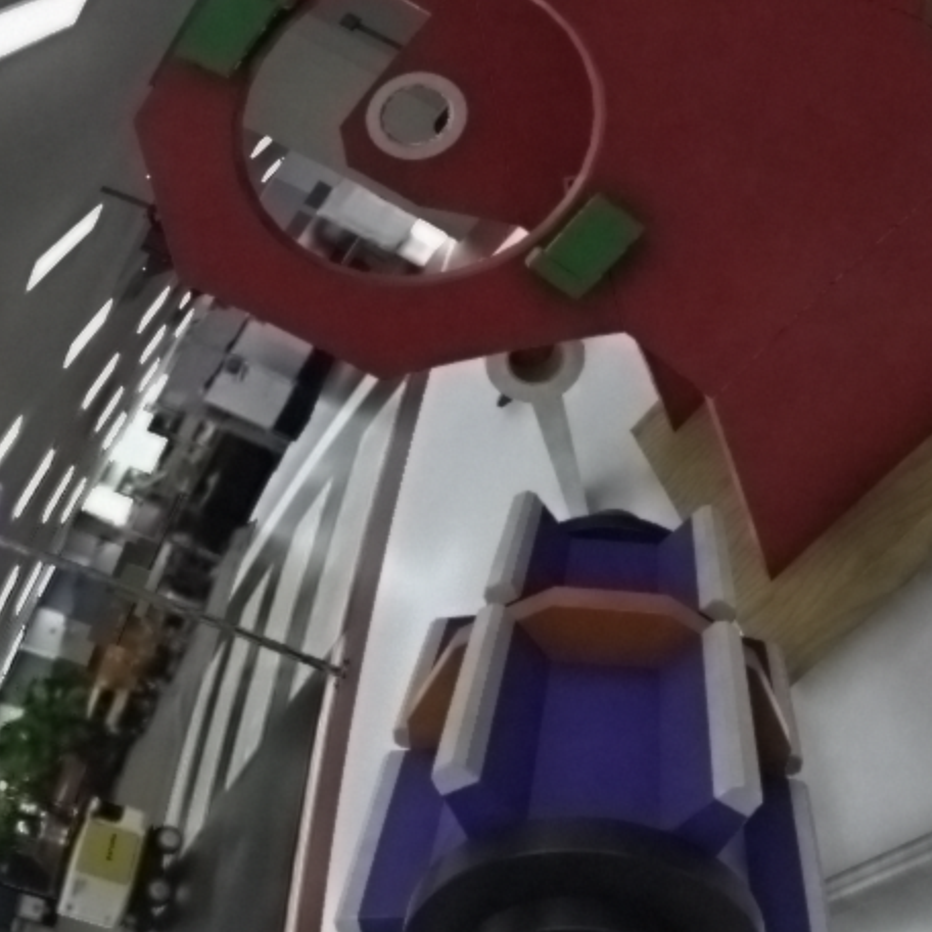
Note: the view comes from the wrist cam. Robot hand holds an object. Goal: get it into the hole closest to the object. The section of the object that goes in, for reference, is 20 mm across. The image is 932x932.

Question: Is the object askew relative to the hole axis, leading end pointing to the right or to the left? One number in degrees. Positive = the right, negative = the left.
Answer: 11
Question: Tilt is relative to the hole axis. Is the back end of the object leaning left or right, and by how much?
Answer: Left, 11°
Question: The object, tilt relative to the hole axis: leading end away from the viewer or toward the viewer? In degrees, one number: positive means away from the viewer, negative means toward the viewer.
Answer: 7
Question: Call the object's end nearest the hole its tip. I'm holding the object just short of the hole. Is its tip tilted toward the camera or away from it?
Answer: Away from the camera.
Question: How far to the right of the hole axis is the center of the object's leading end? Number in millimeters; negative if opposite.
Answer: -0.2
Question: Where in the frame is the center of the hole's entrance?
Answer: (535, 359)
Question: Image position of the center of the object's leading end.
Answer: (614, 539)
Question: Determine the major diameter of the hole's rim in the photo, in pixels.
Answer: 54 px
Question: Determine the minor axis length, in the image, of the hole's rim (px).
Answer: 47 px
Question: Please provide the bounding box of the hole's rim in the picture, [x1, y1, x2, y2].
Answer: [508, 335, 562, 382]
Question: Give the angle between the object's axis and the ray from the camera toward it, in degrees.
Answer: 26°
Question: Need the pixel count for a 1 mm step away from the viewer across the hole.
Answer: 2.3
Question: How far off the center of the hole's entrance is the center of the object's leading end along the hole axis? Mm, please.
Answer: Unclear from this far: probably 142 to 180 mm. A closer look would settle it.
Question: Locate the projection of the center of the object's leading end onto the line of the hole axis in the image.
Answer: (615, 541)
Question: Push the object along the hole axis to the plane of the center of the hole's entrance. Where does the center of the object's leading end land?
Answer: (534, 357)
